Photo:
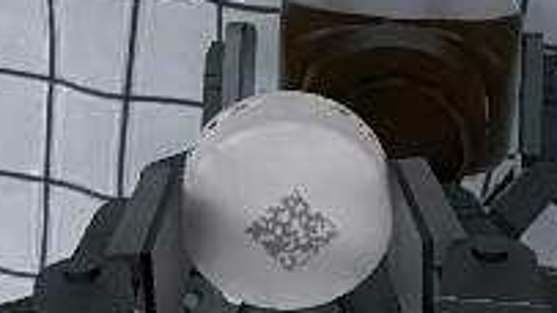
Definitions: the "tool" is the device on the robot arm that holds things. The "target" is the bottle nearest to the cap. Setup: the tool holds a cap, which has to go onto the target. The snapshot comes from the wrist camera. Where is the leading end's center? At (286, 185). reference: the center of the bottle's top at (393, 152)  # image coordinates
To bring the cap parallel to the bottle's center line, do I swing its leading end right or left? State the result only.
Right
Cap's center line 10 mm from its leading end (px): (287, 213)
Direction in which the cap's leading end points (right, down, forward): [-0.04, -0.35, 0.94]
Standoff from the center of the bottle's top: 23.7 mm
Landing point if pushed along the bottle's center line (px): (300, 138)
